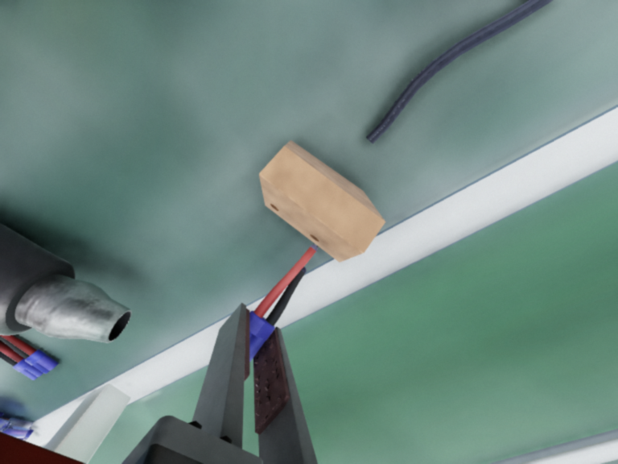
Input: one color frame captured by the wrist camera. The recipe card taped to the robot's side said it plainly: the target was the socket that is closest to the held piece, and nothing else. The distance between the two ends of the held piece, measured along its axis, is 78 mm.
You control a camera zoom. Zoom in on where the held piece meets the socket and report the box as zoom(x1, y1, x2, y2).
zoom(260, 180, 360, 280)
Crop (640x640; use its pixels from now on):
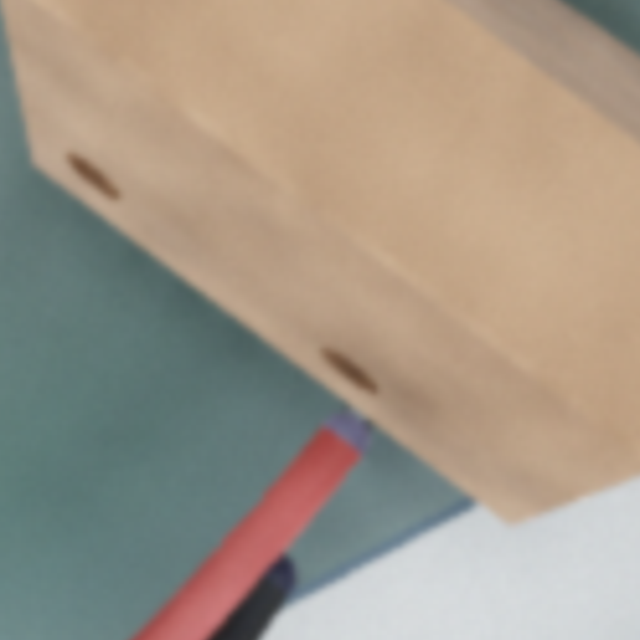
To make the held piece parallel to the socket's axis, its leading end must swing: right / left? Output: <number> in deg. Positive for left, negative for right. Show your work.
Leading end at (359, 418)
20 mm back along its center line: (236, 581)
If it were straight, that would be at (235, 579)
The difference has a component of 2.0 px right
At about 10.42 px/mm, that's 2.0 / 10.42 = 0.2 mm
Its tail end leans asin(0.2 / 20) = 1° that way, so its leading end points left
Answer: -1
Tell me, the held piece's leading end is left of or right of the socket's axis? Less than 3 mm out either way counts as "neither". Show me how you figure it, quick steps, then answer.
Leading end at (359, 418), socket at (349, 370)
Gap along the axis ≈ 4.0 mm
Pushed straight in, it lands at (383, 386)
Its miss has a component of 36.8 px right
Scale that way ≈ 9.94 px/mm
Offset = 36.8 / 9.94 = 3.7 mm
Answer: right
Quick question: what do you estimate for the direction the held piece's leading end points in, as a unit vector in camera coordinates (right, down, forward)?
[0.59, -0.78, 0.21]
